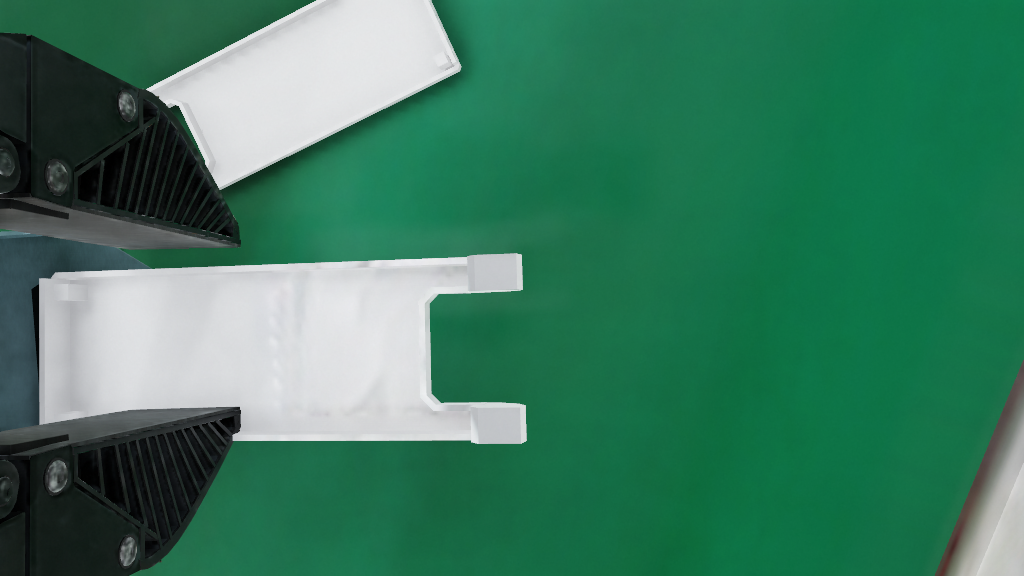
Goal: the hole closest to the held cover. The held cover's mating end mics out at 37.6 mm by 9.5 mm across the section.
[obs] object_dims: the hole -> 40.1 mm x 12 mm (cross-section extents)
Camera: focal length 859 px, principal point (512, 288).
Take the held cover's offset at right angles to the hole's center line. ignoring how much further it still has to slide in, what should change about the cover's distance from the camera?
make it farther
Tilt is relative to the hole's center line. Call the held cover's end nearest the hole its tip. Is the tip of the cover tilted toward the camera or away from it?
away
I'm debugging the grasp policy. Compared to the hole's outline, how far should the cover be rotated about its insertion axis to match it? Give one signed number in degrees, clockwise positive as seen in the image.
-8.2°
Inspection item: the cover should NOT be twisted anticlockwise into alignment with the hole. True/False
False
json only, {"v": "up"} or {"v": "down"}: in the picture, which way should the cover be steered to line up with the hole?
{"v": "down"}
